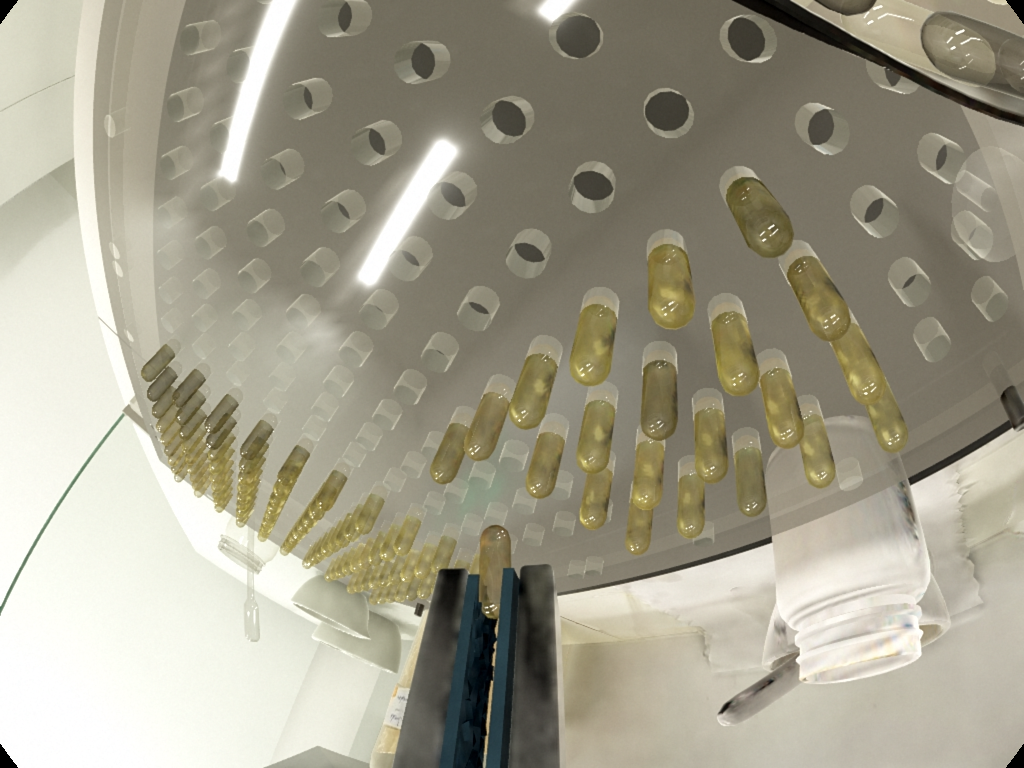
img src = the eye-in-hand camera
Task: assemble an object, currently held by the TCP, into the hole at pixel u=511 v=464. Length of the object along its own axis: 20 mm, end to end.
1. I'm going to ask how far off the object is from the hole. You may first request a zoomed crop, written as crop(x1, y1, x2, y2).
crop(320, 370, 660, 710)
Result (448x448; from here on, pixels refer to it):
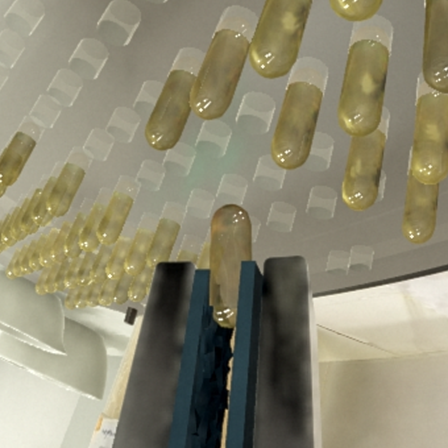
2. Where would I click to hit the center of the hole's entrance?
(252, 124)
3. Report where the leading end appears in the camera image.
(231, 205)
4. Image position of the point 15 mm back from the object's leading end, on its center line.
(231, 297)
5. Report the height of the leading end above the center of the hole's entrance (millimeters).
21 mm
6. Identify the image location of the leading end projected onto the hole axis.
(220, 223)
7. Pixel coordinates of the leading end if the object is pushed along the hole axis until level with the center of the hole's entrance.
(264, 101)
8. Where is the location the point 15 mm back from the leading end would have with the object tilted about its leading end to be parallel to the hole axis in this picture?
(202, 294)
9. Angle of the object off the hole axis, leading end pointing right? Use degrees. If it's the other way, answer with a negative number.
-15
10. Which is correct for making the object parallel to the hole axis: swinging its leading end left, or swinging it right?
Right
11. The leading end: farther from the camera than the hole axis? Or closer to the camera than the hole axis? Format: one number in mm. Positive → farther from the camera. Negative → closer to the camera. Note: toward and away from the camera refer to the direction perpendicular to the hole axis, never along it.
-8
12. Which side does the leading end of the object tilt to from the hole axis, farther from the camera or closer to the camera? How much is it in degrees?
Farther, 3°
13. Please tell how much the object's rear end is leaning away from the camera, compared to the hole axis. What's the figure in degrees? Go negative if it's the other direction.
-3
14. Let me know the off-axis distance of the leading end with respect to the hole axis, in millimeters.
8 mm
